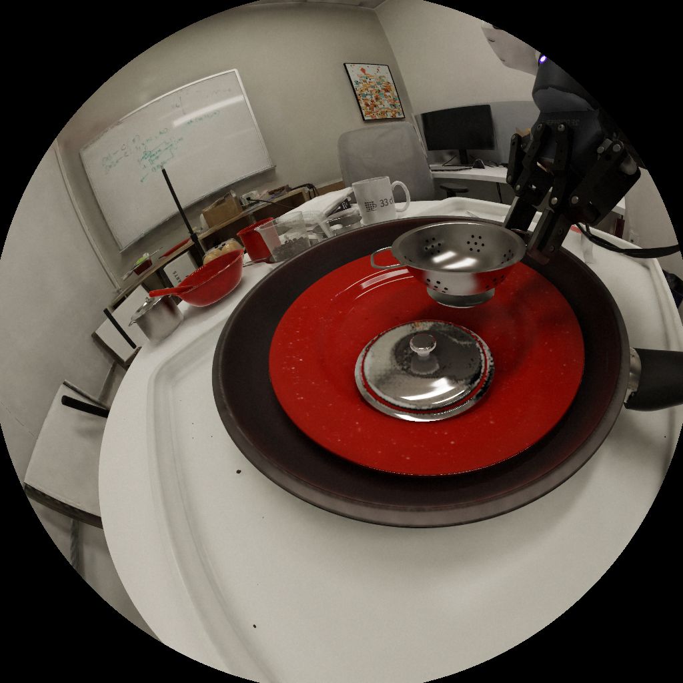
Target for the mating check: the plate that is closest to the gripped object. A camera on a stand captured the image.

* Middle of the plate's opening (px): (424, 304)
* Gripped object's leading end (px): (460, 287)
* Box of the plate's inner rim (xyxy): [274, 245, 580, 467]
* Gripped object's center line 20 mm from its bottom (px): (459, 265)
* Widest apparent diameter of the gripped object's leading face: 68 px
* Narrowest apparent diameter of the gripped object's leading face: 37 px
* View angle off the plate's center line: 55.0 degrees
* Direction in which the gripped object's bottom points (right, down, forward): [0.30, 0.72, 0.62]
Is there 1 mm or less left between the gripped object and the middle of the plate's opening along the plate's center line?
No
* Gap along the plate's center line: 7 mm
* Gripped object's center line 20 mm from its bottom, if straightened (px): (460, 265)
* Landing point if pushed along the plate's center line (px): (460, 294)
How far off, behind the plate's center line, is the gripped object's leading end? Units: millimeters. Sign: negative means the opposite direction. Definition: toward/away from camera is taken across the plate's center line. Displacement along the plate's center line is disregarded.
14
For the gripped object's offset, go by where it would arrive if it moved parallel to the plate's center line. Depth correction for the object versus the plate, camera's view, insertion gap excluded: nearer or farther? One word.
nearer
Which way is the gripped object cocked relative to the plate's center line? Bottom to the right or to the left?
Right
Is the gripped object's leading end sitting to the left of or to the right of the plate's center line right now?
Right
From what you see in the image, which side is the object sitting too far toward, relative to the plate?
The right
